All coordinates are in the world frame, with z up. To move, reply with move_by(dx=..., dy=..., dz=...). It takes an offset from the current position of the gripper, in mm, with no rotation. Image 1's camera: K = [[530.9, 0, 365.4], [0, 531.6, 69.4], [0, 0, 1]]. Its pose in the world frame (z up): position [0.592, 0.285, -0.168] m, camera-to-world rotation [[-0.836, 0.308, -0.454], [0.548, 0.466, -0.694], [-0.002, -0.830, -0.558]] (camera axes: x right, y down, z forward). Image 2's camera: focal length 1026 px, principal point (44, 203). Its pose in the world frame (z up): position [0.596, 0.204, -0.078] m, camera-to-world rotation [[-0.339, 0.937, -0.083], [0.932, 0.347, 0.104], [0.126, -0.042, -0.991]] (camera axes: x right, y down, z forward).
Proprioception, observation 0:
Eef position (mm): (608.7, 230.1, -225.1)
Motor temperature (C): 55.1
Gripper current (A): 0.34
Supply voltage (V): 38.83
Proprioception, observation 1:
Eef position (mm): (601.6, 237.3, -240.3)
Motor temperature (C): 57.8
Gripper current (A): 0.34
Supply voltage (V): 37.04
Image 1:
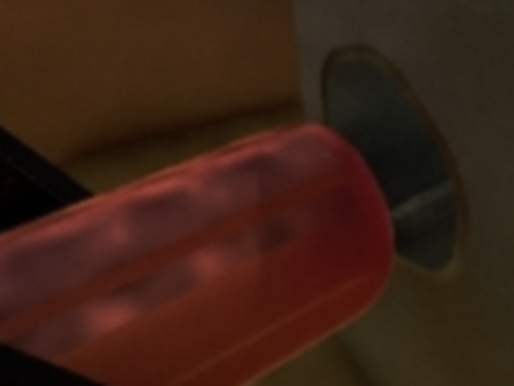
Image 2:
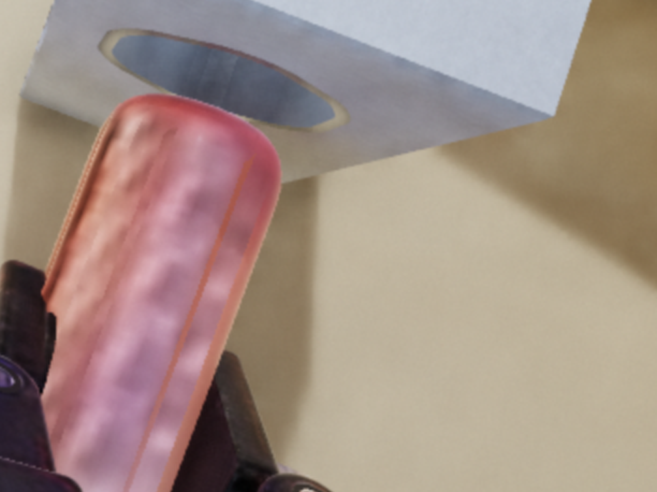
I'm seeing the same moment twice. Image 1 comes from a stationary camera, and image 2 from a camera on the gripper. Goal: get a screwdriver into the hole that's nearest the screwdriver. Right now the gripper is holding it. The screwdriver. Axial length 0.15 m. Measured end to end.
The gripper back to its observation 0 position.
move_by(dx=7.1, dy=-7.2, dz=15.2)
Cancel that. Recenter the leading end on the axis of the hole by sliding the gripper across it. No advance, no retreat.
move_by(dx=0.0, dy=-0.4, dz=3.9)
